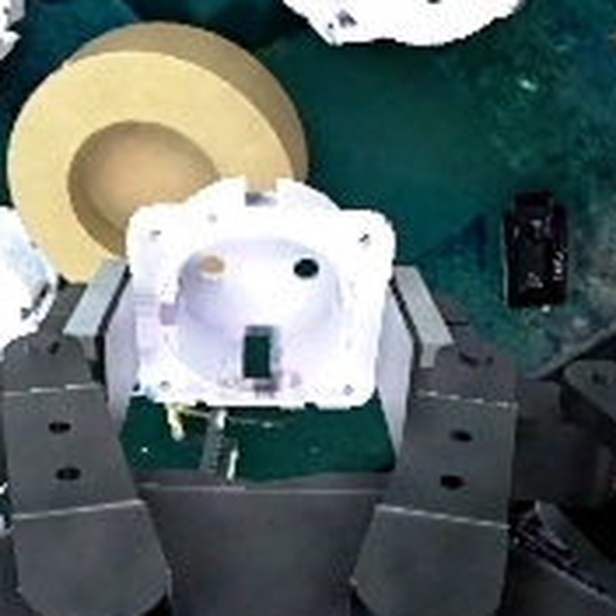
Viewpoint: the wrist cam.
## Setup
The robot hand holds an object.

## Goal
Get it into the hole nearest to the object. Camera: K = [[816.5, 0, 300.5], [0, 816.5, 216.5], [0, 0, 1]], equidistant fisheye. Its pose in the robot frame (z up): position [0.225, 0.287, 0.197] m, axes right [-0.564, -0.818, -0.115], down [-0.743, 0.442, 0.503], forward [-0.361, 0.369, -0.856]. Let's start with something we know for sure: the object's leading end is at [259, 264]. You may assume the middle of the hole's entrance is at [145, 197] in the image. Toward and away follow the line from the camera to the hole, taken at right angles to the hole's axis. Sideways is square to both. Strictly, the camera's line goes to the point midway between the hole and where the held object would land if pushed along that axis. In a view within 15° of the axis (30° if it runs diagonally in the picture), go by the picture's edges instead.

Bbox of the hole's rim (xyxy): [67, 121, 227, 265]
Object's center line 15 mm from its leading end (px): [258, 307]
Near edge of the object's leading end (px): [299, 181]
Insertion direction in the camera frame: [0.11, -0.50, 0.86]
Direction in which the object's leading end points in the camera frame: [-0.04, -0.50, 0.87]
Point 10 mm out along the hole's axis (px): [133, 216]
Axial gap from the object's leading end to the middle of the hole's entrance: 35.8 mm
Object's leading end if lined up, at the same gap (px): [100, 276]
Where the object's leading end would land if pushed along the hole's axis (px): [282, 182]
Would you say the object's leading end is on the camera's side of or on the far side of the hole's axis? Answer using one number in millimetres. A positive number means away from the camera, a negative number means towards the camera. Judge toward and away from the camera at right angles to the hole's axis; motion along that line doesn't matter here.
-19.7
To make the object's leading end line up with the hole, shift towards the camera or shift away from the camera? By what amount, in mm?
Away, 19.7 mm
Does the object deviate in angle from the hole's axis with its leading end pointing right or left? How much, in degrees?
Left, 8°
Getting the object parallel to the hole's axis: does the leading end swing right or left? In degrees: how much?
Right, 8°
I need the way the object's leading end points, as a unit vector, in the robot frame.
[0.08, 0.13, -0.99]
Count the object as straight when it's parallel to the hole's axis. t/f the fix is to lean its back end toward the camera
false
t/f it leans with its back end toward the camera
true
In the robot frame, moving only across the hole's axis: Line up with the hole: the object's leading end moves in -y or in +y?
+y
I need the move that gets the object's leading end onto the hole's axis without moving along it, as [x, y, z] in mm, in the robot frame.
[15.0, 32.5, 0.0]
